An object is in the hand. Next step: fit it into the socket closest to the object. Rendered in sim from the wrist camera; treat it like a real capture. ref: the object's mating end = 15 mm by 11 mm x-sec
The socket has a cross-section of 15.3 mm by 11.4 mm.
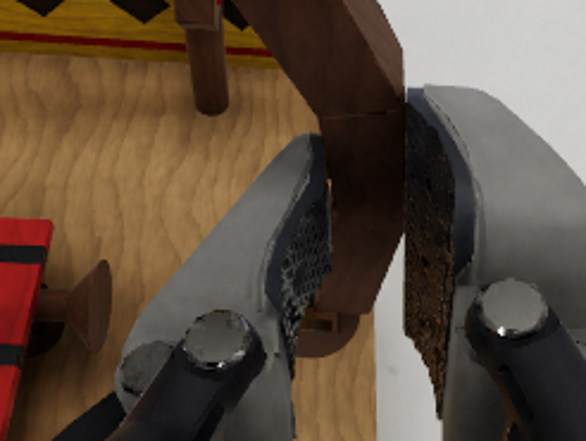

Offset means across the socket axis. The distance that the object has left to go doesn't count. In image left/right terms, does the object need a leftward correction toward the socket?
Yes
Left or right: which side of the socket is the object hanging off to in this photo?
right
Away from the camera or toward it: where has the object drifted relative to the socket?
Away from it
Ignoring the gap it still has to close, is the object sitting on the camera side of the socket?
No
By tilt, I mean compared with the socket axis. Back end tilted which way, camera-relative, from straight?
Toward the camera.
